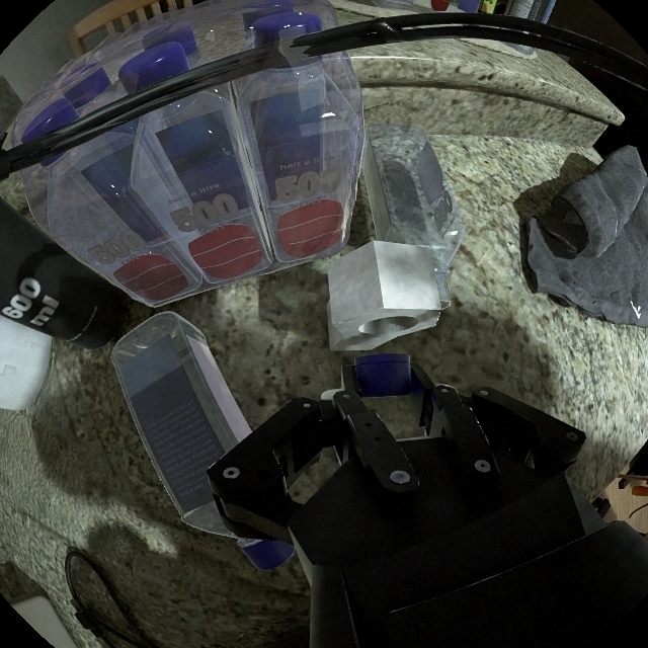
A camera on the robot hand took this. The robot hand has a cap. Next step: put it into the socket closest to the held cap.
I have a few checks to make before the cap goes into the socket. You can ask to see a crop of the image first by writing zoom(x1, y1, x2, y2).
zoom(330, 310, 450, 430)
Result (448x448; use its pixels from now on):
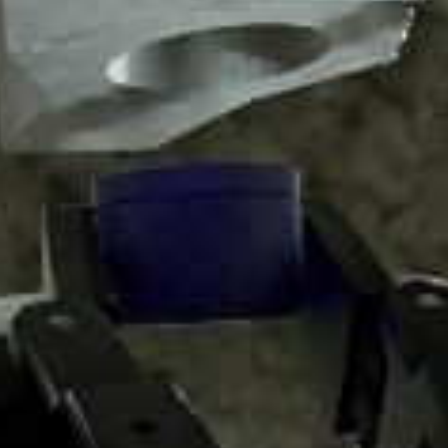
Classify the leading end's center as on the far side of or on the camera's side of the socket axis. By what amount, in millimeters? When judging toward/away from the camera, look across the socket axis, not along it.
10.0 mm to the far side
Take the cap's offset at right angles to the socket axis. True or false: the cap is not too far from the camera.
False
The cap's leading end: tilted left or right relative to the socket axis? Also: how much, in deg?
3 deg right
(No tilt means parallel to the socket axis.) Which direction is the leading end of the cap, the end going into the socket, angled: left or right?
right
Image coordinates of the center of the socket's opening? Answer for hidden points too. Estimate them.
(220, 59)
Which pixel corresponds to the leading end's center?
(194, 180)
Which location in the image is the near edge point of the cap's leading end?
(190, 164)
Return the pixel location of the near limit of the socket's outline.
(219, 27)
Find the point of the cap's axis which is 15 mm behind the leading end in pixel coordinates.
(199, 278)
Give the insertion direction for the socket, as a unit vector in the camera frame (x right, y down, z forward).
[-0.07, -0.96, 0.28]
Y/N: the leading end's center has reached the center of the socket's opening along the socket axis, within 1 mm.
No
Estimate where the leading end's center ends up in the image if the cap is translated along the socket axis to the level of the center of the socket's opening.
(183, 81)
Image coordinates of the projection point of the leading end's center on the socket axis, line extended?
(234, 164)
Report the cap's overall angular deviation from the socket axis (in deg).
3
